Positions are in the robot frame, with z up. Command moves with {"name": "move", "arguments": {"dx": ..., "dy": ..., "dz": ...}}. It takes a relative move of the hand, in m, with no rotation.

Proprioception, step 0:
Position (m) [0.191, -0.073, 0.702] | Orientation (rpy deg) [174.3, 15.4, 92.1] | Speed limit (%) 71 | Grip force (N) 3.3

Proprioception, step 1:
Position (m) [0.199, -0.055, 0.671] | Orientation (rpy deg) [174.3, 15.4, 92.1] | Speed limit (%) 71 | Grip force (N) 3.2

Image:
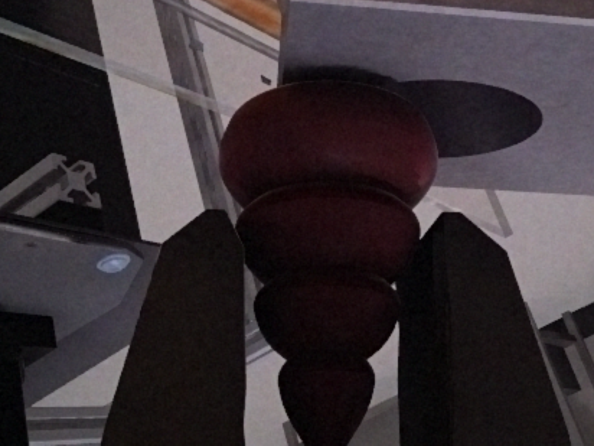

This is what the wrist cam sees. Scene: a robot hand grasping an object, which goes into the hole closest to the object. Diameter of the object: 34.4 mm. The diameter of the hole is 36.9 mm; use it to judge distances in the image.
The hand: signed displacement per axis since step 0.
[0.008, 0.018, -0.031]
